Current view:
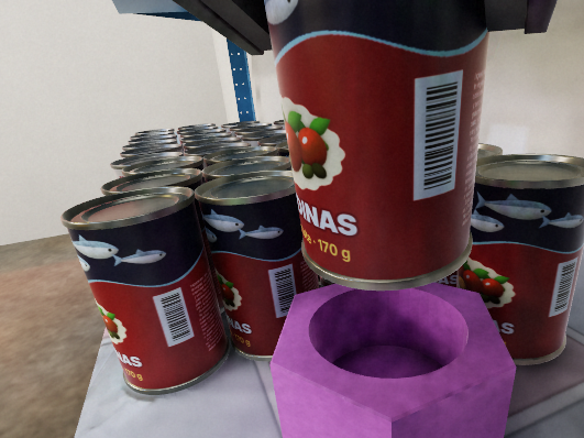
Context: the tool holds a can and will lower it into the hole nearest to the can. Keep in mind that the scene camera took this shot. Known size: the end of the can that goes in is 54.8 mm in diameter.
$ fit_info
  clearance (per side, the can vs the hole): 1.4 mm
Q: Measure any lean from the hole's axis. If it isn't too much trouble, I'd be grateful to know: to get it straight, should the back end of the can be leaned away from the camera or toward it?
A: Away

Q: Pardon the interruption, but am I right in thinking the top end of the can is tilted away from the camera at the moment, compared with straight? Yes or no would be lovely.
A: No
